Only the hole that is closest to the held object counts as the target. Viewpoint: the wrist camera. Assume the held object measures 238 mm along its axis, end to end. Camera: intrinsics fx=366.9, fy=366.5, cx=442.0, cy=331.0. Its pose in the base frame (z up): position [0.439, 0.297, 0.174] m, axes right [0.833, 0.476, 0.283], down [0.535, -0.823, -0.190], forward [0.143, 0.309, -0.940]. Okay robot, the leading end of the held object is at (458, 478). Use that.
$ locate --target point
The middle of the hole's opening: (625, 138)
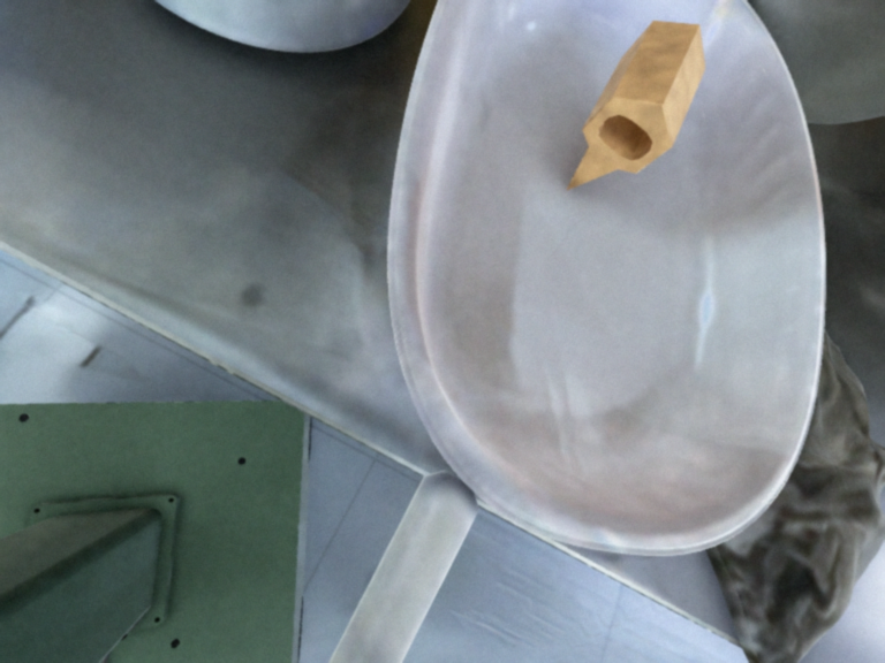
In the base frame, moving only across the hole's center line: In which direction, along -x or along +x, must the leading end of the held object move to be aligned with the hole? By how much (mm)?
-x, 2.7 mm
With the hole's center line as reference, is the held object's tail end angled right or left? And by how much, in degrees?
left, 1°
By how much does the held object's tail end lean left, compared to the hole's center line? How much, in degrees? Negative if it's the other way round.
1
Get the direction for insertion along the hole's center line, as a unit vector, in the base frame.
[0.00, 1.00, 0.00]
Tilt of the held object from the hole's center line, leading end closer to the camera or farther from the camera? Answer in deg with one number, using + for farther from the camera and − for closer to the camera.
-2
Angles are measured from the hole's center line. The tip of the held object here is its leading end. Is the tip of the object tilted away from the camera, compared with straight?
No
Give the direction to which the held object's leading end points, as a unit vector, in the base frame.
[0.01, 1.00, 0.03]
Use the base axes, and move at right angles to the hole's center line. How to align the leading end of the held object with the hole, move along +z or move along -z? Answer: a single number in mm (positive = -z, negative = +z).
-7.3
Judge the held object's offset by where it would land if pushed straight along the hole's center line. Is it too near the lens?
No
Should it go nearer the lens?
Yes
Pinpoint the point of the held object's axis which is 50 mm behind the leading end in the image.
(382, 627)
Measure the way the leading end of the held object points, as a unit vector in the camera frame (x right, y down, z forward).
[0.49, -0.82, 0.28]
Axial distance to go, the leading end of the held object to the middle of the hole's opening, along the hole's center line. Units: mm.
171.6 mm
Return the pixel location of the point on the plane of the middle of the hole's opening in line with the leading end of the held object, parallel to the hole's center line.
(618, 151)
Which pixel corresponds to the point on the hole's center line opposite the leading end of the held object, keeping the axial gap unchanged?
(459, 478)
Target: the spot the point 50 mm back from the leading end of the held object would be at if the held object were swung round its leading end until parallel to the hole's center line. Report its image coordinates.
(384, 630)
